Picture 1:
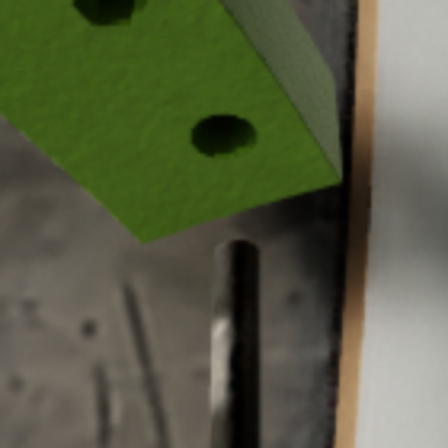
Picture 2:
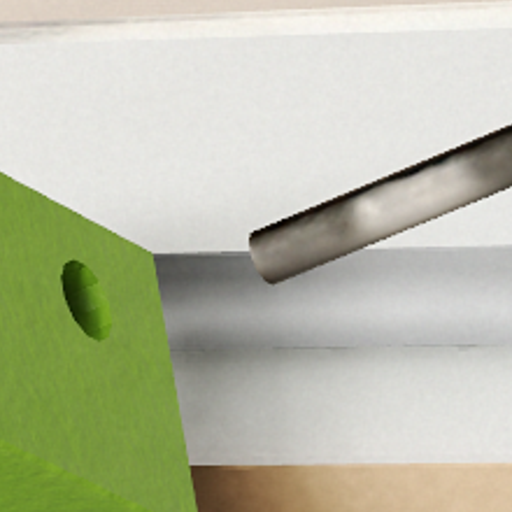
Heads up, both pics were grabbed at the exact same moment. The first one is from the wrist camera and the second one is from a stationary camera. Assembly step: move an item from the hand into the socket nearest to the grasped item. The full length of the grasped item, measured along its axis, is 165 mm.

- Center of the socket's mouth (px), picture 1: x=223, y=137
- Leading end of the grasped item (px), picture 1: x=237, y=253
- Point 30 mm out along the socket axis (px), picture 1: x=218, y=270
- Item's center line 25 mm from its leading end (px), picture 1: x=235, y=389
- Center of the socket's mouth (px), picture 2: x=86, y=300
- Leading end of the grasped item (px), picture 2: x=264, y=257
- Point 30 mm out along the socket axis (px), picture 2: x=295, y=207
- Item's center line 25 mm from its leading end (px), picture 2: x=445, y=183
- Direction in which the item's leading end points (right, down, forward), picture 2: [-0.81, 0.37, 0.45]
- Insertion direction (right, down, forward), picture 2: [-0.79, 0.38, 0.47]
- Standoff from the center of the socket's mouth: 21.1 mm
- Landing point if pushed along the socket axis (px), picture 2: x=118, y=322
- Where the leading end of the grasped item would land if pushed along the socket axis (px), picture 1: x=239, y=164

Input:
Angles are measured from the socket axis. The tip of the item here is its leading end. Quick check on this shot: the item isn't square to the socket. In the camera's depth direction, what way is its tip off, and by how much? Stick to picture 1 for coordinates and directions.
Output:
Toward the camera, 2°

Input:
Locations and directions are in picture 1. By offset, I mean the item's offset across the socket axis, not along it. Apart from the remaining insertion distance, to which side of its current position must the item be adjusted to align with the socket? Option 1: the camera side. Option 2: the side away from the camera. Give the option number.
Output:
1

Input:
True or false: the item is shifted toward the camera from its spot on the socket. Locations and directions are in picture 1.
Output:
False

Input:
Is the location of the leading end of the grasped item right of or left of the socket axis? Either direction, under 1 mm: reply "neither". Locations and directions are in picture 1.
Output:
Right

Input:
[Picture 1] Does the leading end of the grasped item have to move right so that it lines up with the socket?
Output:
No
